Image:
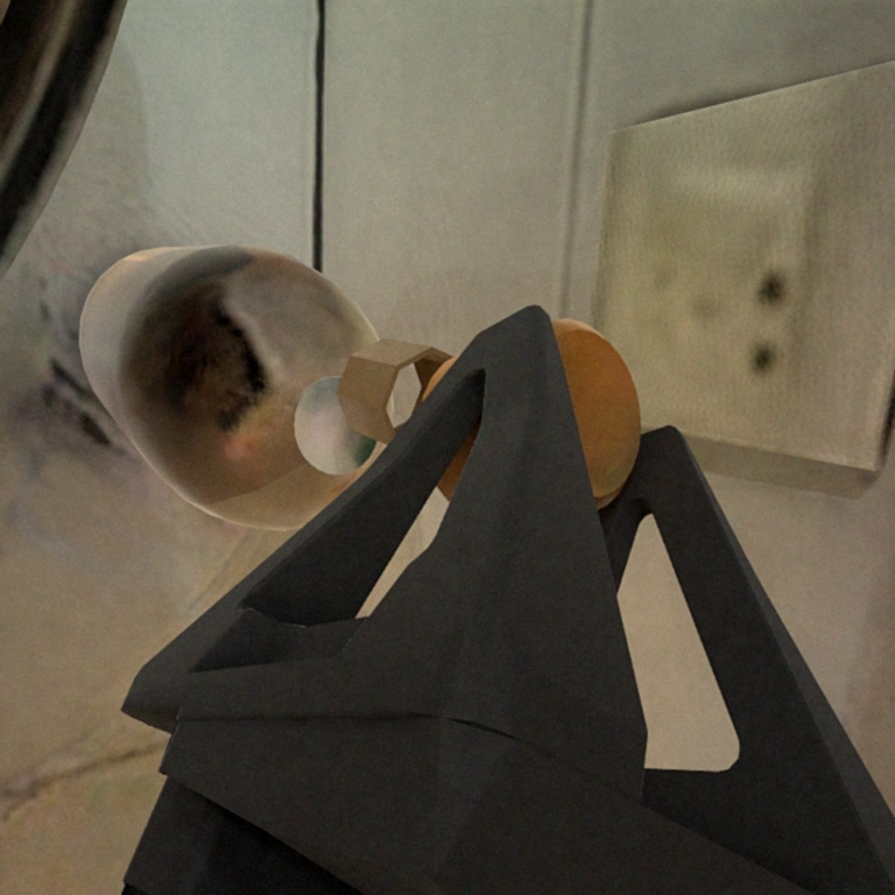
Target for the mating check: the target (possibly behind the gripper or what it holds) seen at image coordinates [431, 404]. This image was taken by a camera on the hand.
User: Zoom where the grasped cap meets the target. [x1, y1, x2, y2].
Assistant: [140, 280, 600, 740]
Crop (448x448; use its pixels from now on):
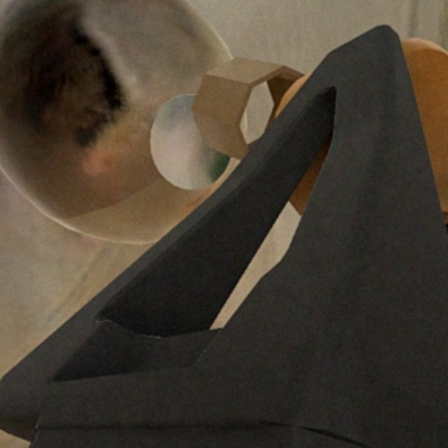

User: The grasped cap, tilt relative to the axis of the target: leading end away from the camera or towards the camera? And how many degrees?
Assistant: 1° towards

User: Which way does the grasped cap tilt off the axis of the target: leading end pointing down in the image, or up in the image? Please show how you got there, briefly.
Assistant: Leading end at (335, 150)
20 mm back along its center line: (407, 140)
If it were straight, that would be at (399, 170)
The difference has a component of 31.7 px up in the image
At about 5.4 px/mm, that's 31.7 / 5.4 = 5.9 mm
Its rear end leans asin(5.9 / 20) = 17° that way, so its leading end points down in the image
Final answer: down

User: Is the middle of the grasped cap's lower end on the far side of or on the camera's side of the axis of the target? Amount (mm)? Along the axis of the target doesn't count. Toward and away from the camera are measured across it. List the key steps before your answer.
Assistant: Leading end at (335, 150), target at (283, 121)
Gap along the axis ≈ 34.4 mm
Pushed straight on, it lands at (253, 124)
Its miss has a component of 27.3 px towards the camera
Scale that way ≈ 3.34 px/mm
Offset = 27.3 / 3.34 = 8.2 mm
Final answer: 8.2 mm to the camera's side
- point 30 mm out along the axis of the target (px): (355, 142)
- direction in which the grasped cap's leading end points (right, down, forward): [-0.63, 0.08, 0.78]
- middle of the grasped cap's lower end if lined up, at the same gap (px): (368, 145)
